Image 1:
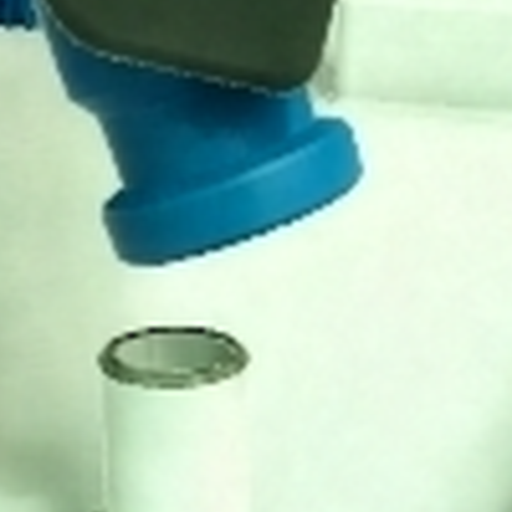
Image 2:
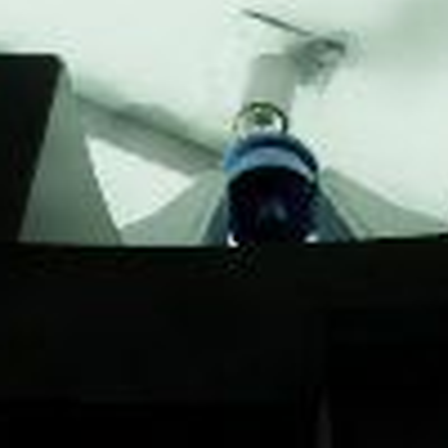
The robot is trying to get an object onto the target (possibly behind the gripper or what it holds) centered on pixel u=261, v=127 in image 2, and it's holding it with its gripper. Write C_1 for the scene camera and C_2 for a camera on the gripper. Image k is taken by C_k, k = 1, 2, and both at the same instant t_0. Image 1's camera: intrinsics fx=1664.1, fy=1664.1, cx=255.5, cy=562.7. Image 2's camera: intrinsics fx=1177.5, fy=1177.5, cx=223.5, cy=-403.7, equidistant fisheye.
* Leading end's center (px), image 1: [242, 221]
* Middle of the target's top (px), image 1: [173, 350]
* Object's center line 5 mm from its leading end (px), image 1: [212, 132]
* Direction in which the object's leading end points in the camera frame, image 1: [0.32, 0.88, 0.36]
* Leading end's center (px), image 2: [270, 175]
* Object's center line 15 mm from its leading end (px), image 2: [271, 210]
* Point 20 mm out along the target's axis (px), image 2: [242, 209]
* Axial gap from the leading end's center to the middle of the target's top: 6.6 mm
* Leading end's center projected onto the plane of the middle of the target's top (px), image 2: [275, 149]
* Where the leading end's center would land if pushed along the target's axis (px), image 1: [242, 335]

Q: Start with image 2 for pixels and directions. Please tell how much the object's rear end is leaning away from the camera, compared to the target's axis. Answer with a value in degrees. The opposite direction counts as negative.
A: -19.4

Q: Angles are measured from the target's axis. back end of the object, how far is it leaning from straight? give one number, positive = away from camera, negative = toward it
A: -19.4°

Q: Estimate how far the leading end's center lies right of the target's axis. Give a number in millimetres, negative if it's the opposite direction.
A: 2.7

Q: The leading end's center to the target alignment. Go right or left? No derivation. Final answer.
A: Left

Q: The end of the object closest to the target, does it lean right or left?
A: It leans left.

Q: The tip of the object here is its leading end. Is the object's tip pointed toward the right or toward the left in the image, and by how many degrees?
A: Toward the left, 3.8°

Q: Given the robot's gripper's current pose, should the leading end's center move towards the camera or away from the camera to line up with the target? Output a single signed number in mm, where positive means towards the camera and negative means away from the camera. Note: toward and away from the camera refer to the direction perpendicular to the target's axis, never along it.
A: 3.6

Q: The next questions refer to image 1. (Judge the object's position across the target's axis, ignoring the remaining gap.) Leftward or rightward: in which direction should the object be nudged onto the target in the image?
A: Leftward
